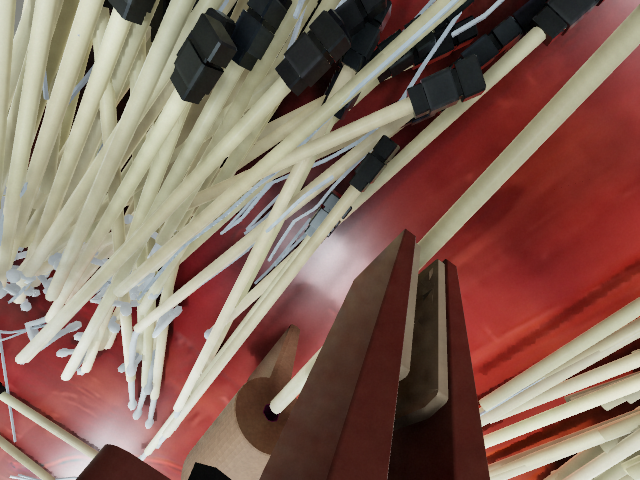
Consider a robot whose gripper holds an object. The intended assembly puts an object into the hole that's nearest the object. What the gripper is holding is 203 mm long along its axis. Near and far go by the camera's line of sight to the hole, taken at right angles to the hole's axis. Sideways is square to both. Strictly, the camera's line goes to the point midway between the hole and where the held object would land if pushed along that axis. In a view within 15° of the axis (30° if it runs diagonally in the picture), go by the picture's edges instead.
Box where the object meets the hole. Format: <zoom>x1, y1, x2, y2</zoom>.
<zoom>220, 360, 320, 460</zoom>
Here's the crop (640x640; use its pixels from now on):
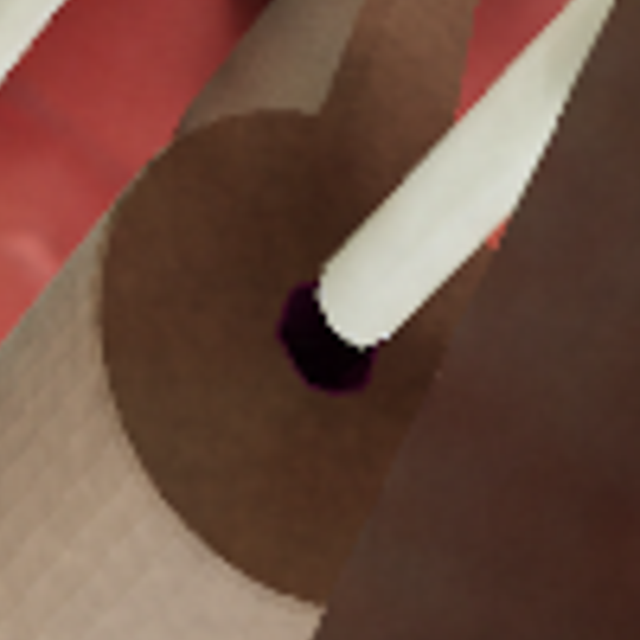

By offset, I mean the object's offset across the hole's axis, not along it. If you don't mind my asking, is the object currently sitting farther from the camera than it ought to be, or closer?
closer

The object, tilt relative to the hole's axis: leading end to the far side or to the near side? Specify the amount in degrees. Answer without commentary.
0 degrees

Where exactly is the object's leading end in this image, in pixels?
x=357, y=300

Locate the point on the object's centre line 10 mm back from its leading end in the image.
x=450, y=202

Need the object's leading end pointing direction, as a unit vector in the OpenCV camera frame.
[-0.56, 0.74, 0.38]

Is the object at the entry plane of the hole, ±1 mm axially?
no

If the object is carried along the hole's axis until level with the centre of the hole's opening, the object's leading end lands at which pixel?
x=298, y=365
